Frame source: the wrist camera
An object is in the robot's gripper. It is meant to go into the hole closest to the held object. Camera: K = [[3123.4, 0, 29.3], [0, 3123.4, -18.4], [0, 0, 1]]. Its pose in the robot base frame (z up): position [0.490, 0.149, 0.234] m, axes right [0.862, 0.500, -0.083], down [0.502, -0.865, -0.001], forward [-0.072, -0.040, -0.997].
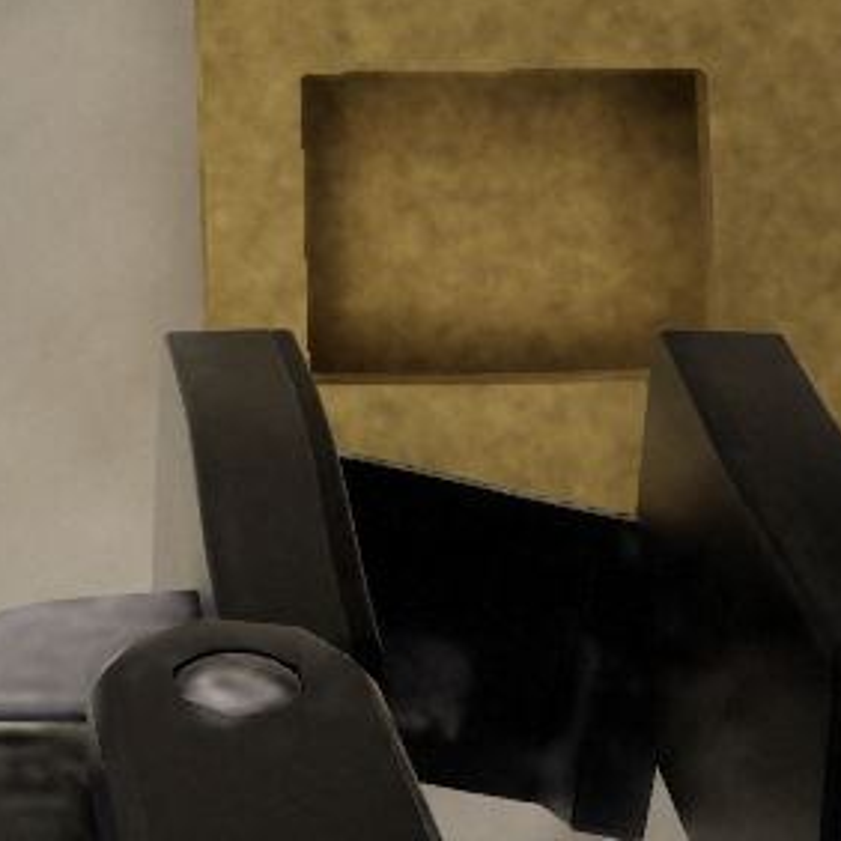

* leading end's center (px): [428, 623]
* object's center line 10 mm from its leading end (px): [461, 658]
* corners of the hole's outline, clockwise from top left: [300, 74], [709, 63], [719, 380], [309, 388]
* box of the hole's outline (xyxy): [300, 63, 719, 388]
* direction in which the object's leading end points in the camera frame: [-0.04, 0.02, 1.00]

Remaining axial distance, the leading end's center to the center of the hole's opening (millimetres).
Can't tell exactly when looking along the axis: roughly 12 to 34 mm. A look from the side would settle it.
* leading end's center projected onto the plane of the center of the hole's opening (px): [407, 527]
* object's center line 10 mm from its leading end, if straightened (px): [436, 662]

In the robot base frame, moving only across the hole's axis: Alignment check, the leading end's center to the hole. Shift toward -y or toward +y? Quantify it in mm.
+y, 20.3 mm

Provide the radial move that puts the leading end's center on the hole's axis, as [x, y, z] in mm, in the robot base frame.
[-4.2, 20.3, 0.0]

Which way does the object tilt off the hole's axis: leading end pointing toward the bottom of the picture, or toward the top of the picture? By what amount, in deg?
down, 1 deg

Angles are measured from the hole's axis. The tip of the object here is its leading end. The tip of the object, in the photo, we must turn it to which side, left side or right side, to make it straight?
right

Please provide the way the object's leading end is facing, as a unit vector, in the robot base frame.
[-0.10, -0.08, -0.99]

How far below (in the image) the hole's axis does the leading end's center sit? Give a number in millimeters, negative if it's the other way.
+19.7

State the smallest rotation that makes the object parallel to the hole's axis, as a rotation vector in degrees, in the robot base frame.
[5, -6, 0]

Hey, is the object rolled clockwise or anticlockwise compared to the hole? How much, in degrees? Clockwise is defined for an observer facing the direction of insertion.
clockwise, 13 deg

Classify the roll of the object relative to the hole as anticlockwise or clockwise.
clockwise
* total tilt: 7 deg
